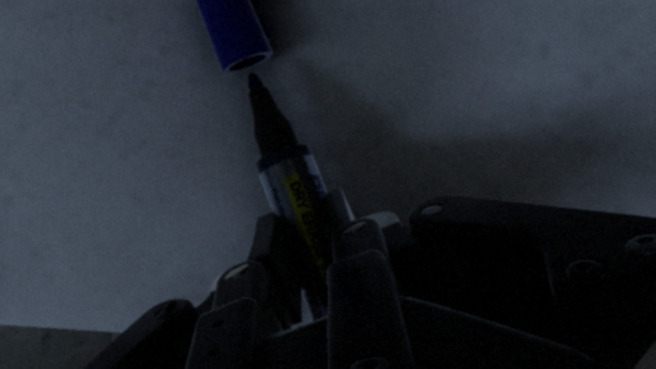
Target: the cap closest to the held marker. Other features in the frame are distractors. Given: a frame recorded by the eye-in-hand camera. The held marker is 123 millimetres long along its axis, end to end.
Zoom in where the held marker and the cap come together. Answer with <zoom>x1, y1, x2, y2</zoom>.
<zoom>200, 0, 350, 150</zoom>
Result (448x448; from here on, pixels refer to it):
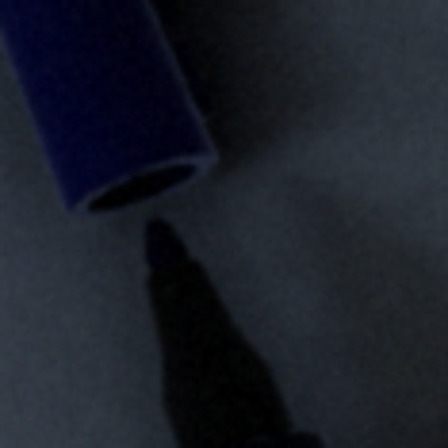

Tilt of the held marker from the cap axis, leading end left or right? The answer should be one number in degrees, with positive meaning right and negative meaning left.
1

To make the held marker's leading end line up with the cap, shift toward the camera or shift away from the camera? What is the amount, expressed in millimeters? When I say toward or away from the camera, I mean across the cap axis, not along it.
away, 5 mm

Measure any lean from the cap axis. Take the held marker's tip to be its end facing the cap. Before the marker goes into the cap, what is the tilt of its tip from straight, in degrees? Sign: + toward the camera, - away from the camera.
-13°

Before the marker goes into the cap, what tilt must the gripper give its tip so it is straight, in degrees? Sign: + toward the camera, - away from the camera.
+13°
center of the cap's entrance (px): (142, 187)
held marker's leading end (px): (153, 218)
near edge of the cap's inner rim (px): (137, 175)
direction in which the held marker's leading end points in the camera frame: [-0.36, -0.92, 0.17]
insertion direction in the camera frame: [-0.37, -0.93, -0.06]
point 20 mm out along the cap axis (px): (208, 350)
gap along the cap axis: 5 mm
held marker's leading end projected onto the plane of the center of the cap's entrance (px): (137, 180)
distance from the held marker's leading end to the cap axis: 5 mm
